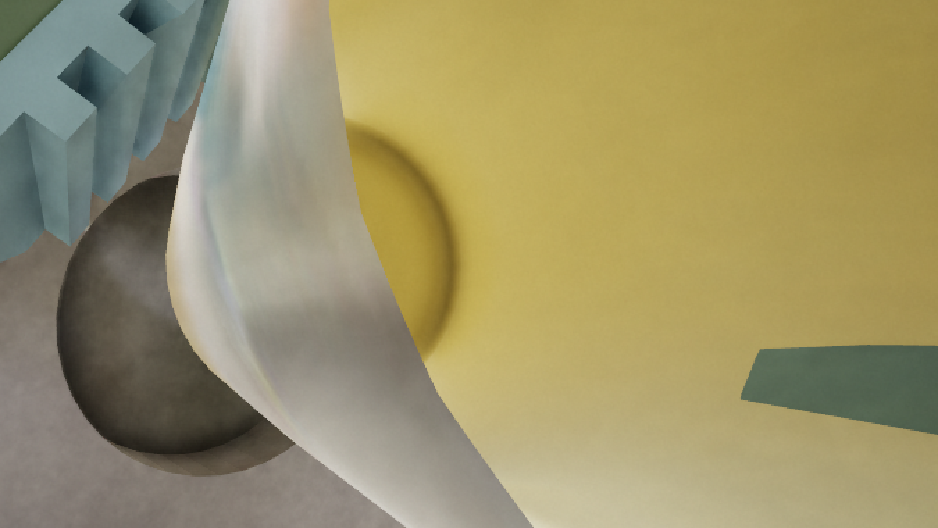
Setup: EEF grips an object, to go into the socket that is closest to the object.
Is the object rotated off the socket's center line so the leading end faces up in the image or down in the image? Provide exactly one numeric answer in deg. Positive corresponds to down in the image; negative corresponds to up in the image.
2
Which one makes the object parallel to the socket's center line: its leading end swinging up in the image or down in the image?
Up
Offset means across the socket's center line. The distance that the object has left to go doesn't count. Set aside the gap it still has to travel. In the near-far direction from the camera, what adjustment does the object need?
Move it nearer the camera.
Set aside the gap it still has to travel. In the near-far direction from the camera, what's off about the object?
It's too far from the camera.
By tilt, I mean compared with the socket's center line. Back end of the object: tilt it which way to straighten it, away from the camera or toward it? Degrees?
Away from the camera, 14°
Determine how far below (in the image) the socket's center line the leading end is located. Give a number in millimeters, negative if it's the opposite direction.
-11
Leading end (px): (318, 262)
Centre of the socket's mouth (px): (224, 317)
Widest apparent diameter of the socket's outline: 315 px
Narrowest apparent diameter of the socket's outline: 299 px
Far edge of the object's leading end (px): (450, 266)
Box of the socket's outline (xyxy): [56, 163, 358, 476]
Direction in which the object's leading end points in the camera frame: [-0.33, 0.10, 0.94]
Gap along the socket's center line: 8 mm
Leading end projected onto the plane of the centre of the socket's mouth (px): (300, 262)
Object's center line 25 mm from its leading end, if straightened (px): (388, 259)
